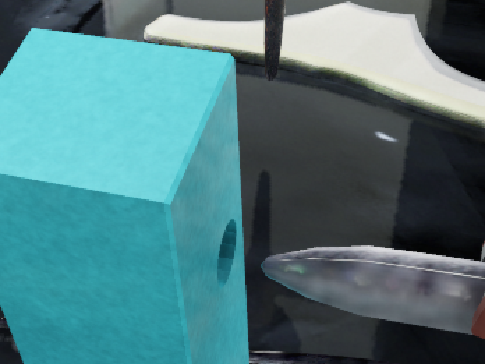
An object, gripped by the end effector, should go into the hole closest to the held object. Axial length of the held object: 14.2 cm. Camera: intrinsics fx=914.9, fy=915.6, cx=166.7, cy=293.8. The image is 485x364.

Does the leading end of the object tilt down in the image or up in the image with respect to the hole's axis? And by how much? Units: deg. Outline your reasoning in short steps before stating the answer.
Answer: Leading end at (260, 264)
20 mm back along its center line: (388, 286)
If it were straight, that would be at (388, 289)
The difference has a component of 3.0 px up in the image
At about 6.58 px/mm, that's 3.0 / 6.58 = 0.5 mm
Its tail end leans asin(0.5 / 20) = 1° that way, so its leading end points down in the image
So: Down, 1°

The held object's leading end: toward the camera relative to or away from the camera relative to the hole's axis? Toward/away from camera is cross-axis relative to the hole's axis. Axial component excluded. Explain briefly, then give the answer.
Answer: Leading end at (260, 264), hole at (227, 253)
Gap along the axis ≈ 4.9 mm
Pushed straight in, it lands at (230, 259)
Its miss has a component of 4.9 px away from the camera
Scale that way ≈ 1.34 px/mm
Offset = 4.9 / 1.34 = 3.7 mm
So: Away

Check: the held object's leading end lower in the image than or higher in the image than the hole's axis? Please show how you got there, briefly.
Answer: Leading end at (260, 264), hole at (227, 253)
Gap along the axis ≈ 4.9 mm
Pushed straight in, it lands at (230, 259)
Its miss has a component of 4.7 px down in the image
Scale that way ≈ 6.36 px/mm
Offset = 4.7 / 6.36 = 0.7 mm
So: Lower
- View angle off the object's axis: 80°
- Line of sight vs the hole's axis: 78°
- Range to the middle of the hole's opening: 14.3 cm
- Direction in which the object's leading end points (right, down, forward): [-0.95, -0.17, 0.27]
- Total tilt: 1°
